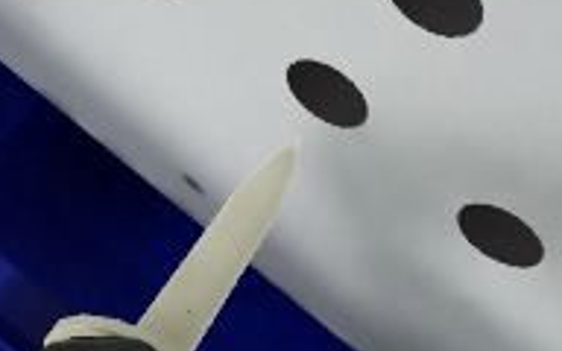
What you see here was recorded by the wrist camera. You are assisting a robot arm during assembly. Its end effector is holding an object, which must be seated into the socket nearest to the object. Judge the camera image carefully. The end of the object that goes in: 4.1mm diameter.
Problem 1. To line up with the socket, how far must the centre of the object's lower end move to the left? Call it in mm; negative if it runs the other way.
0.5

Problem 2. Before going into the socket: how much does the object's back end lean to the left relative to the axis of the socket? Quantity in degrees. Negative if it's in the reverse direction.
-2

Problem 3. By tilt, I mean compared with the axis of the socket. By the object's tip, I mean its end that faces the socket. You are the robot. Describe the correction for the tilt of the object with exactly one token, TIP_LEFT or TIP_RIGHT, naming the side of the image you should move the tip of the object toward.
TIP_RIGHT

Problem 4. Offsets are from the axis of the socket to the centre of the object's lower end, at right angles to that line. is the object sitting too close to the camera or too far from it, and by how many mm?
too close to the camera, 1.5 mm

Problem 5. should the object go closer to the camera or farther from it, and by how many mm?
farther from the camera, 1.5 mm

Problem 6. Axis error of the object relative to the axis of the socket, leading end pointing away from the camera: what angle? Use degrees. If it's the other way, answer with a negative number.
2

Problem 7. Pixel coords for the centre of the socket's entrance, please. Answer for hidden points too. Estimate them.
(326, 94)

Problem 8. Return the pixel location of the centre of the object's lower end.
(302, 135)

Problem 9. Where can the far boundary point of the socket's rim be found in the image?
(312, 114)

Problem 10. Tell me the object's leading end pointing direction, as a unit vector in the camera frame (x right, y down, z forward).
[0.52, -0.71, 0.48]

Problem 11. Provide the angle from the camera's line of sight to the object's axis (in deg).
58 degrees

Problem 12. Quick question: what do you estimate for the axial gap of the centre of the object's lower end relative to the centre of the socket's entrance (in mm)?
6.9 mm

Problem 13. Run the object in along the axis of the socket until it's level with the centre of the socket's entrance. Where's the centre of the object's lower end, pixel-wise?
(334, 90)
